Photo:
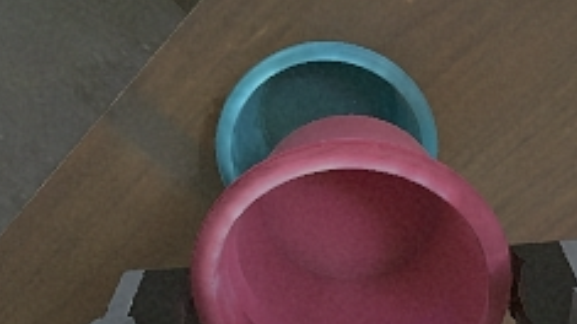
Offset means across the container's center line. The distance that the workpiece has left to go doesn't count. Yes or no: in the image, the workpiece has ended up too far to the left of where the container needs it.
No
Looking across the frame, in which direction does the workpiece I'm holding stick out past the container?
To the right.
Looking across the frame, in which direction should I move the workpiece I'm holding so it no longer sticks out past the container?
To the left.
